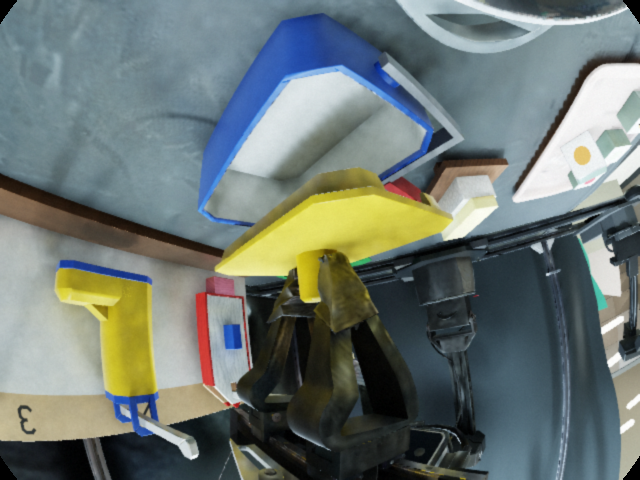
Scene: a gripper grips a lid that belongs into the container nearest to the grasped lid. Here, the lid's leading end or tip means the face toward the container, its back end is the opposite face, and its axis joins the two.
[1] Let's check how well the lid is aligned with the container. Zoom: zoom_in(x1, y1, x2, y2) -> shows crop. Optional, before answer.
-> zoom_in(110, 0, 500, 390)
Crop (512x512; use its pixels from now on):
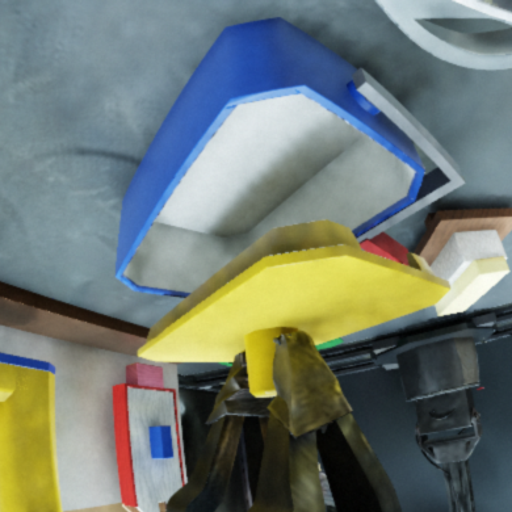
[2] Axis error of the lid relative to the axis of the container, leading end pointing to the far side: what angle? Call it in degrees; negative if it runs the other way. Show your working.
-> Leading end at [268, 301]
10 mm back along its center line: [271, 326]
If it were straight, that would be at [271, 325]
The difference has a component of 0.4 px to the far side
At about 0.77 px/mm, that's 0.4 / 0.77 = 0.5 mm
Its back end leans asin(0.5 / 10) = 3° that way, so its leading end points to the near side
Answer: -3
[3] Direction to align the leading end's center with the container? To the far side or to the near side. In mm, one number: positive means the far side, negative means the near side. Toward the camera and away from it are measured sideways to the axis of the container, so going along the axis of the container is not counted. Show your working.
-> Leading end at [268, 301], container at [249, 237]
Gap along the axis ≈ 19.8 mm
Pushed straight in, it lands at [262, 256]
Its miss has a component of 20.3 px to the far side
Scale that way ≈ 1.28 px/mm
Offset = 20.3 / 1.28 = 15.9 mm
Answer: -15.9
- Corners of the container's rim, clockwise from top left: [264, 73], [433, 185], [244, 304], [115, 286]
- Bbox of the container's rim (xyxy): [115, 73, 433, 304]
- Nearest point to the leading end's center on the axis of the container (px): [254, 286]
